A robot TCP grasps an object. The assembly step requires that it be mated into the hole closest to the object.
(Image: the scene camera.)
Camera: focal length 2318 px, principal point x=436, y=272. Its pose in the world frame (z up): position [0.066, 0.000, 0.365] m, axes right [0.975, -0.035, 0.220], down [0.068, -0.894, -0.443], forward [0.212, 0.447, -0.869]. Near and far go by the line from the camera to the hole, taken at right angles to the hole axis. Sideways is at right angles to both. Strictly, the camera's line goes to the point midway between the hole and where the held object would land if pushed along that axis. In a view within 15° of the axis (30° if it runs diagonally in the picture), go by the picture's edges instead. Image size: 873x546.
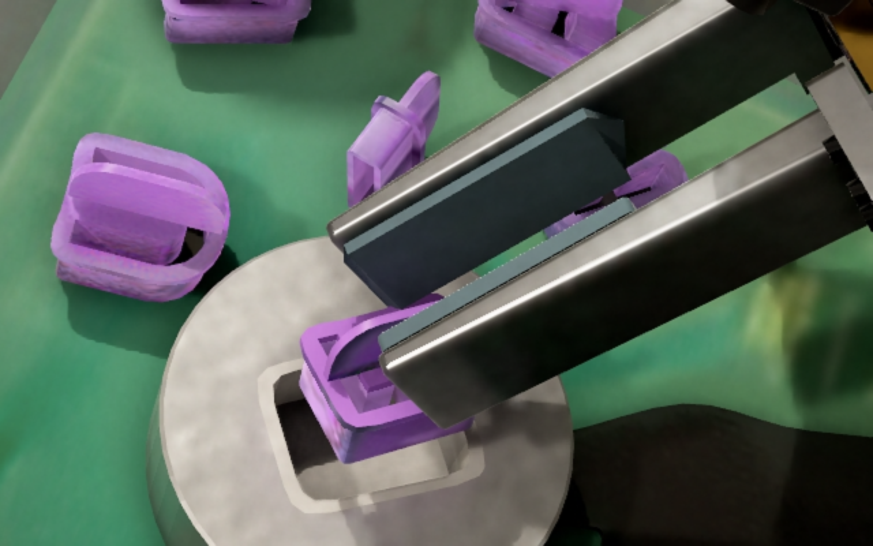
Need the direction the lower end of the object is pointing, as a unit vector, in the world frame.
[0.01, -0.24, -0.97]

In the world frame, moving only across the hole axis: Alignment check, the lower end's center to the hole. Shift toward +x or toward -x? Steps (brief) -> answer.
Move to the right ≈ -0.7 mm, along [0.90, -0.44, 0.00]
Move away from the viewer ≈ -0.3 mm, along [0.44, 0.90, 0.00]
x: -0.7 × 0.9 + -0.3 × 0.44 = -0.8 mm
Final answer: -x

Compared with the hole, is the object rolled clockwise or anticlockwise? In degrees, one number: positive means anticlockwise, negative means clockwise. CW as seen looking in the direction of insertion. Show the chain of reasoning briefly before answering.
Across its lower end, its midline runs from x=318, y=421 to x=450, y=384
Matched to the hole, that would run from x=315, y=414 to x=453, y=390
So it's rolled about 6° anticlockwise
Final answer: 6

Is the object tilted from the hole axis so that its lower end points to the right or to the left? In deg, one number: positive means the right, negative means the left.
7

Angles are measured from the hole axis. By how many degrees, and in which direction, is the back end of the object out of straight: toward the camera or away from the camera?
12°, away from the camera

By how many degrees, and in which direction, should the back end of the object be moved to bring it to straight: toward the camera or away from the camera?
12°, toward the camera

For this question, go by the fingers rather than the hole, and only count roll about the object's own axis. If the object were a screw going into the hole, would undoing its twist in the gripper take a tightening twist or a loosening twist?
It would take a tightening twist of 7 degrees.

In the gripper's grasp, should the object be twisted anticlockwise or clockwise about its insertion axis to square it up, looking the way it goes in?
Clockwise

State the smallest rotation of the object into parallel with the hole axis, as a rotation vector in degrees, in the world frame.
[14, 1, 0]

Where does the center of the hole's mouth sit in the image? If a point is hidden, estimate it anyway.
x=370, y=421

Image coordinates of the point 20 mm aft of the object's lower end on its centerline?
x=407, y=324

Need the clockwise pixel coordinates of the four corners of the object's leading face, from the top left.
x=294, y=377, x=425, y=342, x=475, y=427, x=342, y=466

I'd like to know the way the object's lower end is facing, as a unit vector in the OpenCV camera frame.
[-0.19, 0.64, 0.74]

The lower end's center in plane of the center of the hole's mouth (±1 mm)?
No

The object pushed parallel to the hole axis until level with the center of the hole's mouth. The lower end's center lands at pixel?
x=375, y=421

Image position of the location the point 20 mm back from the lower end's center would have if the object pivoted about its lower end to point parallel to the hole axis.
x=411, y=350

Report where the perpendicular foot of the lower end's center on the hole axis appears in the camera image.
x=380, y=401
